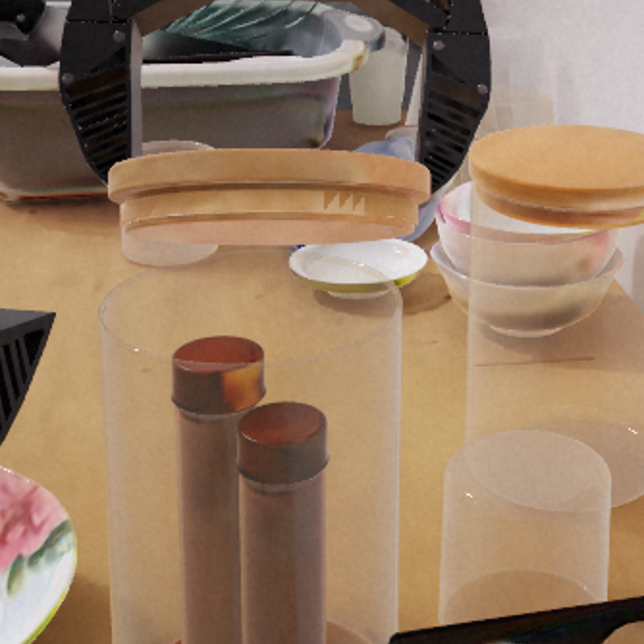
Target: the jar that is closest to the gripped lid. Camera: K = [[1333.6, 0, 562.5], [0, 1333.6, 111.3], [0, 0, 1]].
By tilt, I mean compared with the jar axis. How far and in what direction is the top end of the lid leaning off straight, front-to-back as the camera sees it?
25° away from the camera
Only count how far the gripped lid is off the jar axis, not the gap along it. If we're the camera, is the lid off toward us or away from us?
toward us
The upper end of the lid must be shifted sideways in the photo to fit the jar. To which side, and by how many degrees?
Left, 2°
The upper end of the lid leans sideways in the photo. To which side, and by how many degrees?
Right, 2°
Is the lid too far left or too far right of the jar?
right
